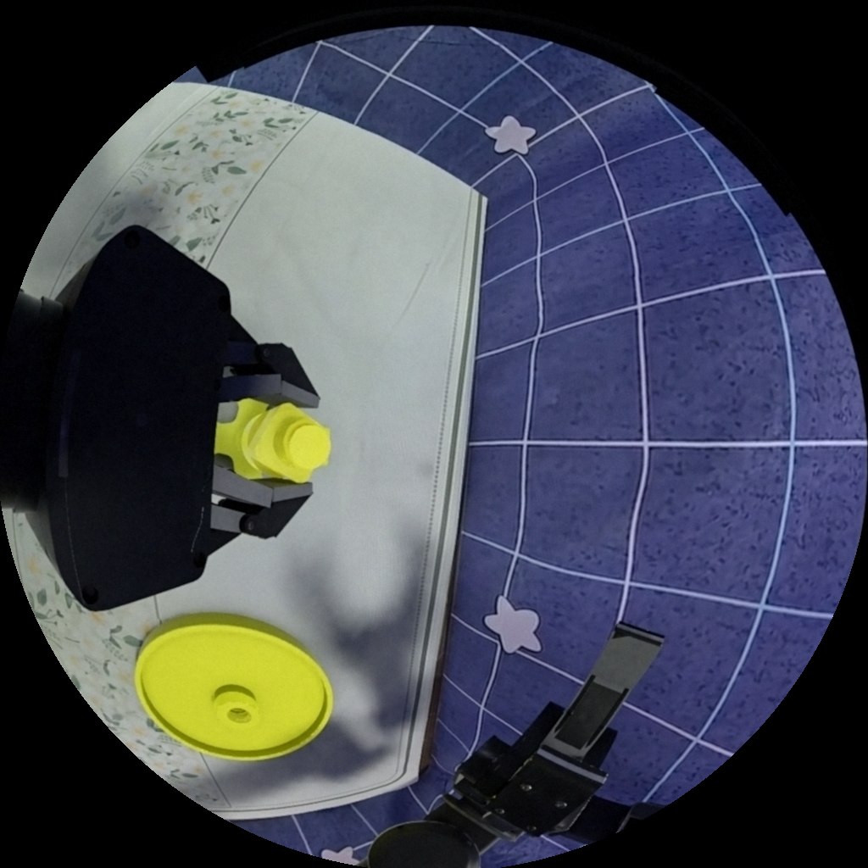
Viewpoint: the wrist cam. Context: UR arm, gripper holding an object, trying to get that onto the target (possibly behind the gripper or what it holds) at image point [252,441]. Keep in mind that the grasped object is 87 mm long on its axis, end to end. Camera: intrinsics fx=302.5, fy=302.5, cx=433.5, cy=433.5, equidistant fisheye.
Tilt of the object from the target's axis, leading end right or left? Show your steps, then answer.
Leading end at (269, 442)
50 mm back along its center line: (287, 443)
If it were straight, that would be at (278, 442)
The difference has a component of 9.2 px right
At about 1.76 px/mm, that's 9.2 / 1.76 = 5.2 mm
Its tail end leans asin(5.2 / 50) = 6° that way, so its leading end points left
=> Left
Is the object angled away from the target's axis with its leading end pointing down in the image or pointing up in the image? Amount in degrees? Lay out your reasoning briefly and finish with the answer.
Leading end at (269, 442)
50 mm back along its center line: (287, 443)
If it were straight, that would be at (278, 442)
The difference has a component of 0.5 px down in the image
At about 1.86 px/mm, that's 0.5 / 1.86 = 0.3 mm
Its tail end leans asin(0.3 / 50) = 0° that way
=> 0 deg
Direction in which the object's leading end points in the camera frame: [-0.68, 0.02, 0.74]
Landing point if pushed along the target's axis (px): (269, 442)
